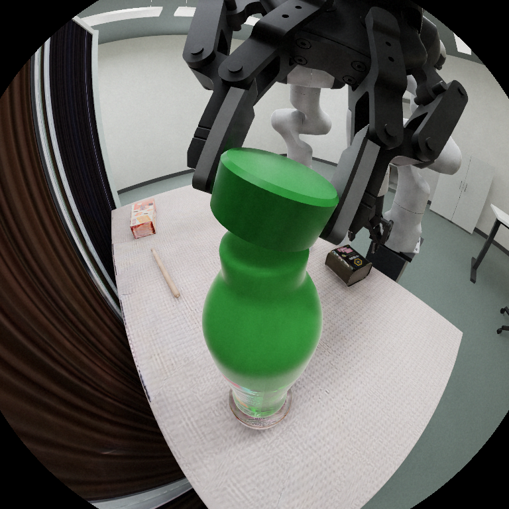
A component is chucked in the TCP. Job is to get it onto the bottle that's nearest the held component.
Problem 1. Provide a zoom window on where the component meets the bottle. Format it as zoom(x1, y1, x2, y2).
zoom(190, 140, 340, 290)
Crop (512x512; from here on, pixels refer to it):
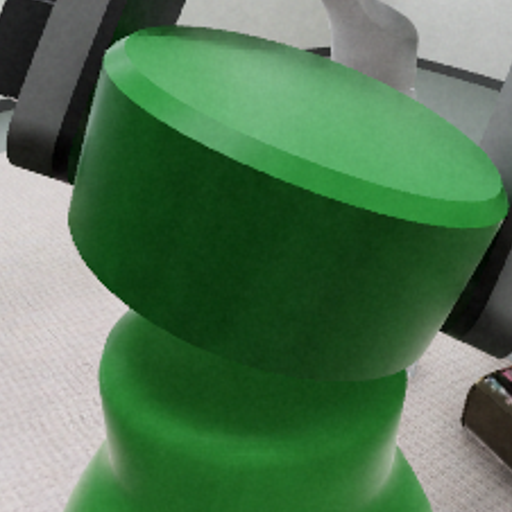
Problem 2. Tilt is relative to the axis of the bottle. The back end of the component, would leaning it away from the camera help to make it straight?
Yes
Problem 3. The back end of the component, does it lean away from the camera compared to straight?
No
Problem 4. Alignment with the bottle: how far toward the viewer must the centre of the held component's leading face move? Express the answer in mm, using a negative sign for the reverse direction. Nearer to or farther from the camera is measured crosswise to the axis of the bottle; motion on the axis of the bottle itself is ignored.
2.9
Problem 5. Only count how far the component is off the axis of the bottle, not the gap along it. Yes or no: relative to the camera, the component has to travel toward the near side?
Yes
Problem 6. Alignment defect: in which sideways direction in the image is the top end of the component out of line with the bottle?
Right
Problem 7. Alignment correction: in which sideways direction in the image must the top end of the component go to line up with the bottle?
Left
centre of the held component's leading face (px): [260, 248]
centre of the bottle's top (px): [253, 343]
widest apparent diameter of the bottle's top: 306 px
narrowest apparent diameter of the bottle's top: 176 px
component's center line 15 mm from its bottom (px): [311, 119]
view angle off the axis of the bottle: 56.1 degrees
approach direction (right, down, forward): [0.01, 0.79, 0.61]
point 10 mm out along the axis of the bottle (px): [254, 261]
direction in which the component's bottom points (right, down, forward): [-0.29, 0.71, 0.64]
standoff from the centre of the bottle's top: 10.1 mm
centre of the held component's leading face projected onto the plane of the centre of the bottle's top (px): [258, 329]
